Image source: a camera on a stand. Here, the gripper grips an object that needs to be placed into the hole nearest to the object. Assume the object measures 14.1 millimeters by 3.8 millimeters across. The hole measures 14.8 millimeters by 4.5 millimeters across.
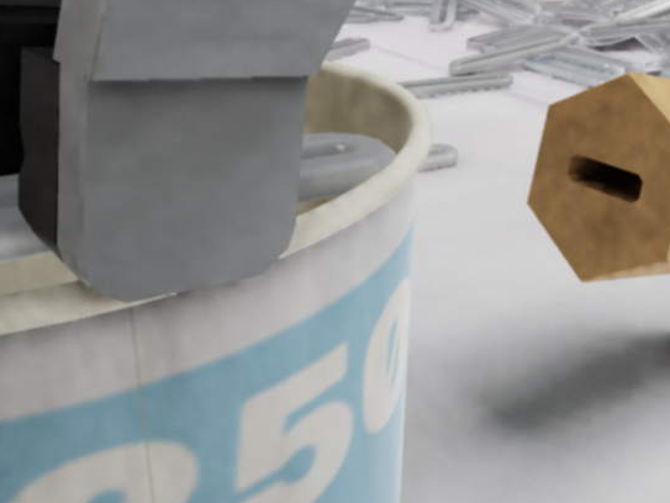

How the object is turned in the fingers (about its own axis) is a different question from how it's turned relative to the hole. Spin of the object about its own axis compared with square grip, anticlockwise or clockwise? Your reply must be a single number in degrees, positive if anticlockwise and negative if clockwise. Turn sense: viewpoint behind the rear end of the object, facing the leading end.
0

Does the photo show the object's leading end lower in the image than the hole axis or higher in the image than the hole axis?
higher

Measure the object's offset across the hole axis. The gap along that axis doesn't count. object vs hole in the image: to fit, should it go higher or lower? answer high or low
low

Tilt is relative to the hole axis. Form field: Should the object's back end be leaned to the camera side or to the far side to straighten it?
The back end should be leaned 4° to the camera side.

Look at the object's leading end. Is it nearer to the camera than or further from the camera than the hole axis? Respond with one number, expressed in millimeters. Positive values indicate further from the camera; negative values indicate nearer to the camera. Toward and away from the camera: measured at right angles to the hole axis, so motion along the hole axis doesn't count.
0

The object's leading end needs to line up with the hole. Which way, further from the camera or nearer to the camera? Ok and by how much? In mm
0 mm

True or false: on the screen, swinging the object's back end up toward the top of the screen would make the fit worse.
False

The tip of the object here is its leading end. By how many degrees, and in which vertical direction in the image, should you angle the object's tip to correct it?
11° down

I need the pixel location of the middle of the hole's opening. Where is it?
(604, 178)

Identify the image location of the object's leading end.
(384, 153)

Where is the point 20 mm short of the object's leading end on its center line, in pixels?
(227, 179)

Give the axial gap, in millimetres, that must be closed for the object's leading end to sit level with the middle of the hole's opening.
44 mm

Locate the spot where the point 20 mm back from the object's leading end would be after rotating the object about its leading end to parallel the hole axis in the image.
(233, 144)

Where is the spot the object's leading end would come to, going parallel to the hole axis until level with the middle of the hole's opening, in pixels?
(606, 165)
